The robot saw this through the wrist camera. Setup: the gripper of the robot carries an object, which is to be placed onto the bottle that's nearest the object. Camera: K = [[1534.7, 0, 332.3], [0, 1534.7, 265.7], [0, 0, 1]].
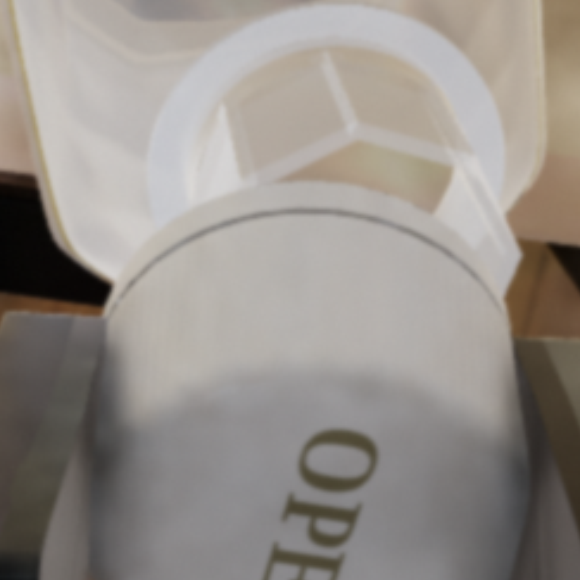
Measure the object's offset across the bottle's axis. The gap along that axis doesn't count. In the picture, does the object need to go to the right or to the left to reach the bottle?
It needs to go to the right.
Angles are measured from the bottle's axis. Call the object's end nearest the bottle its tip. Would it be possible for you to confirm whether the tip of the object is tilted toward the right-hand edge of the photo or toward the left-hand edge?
It is tilted toward the right-hand edge.
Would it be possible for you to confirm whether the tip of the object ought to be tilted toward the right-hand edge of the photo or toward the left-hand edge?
It ought to be tilted toward the left-hand edge.
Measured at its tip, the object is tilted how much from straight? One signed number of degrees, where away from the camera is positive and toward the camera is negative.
-4°
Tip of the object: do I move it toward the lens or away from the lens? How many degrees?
Away from the lens, 4°
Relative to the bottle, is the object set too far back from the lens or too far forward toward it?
Too far back from the lens, 1.1 mm.
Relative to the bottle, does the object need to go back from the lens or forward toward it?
Forward toward the lens, 1.1 mm.
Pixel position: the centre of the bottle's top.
(362, 273)
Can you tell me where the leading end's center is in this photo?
(305, 355)
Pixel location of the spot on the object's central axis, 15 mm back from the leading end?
(306, 487)
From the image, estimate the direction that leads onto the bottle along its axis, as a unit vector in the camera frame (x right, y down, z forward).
[-0.14, -0.45, 0.88]
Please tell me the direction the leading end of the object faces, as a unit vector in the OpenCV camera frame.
[-0.02, -0.55, 0.84]
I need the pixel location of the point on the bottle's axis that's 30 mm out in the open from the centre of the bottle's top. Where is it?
(439, 489)
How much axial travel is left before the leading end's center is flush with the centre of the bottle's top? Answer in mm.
7.7 mm
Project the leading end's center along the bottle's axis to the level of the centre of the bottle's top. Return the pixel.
(293, 307)
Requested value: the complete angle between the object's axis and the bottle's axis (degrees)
9
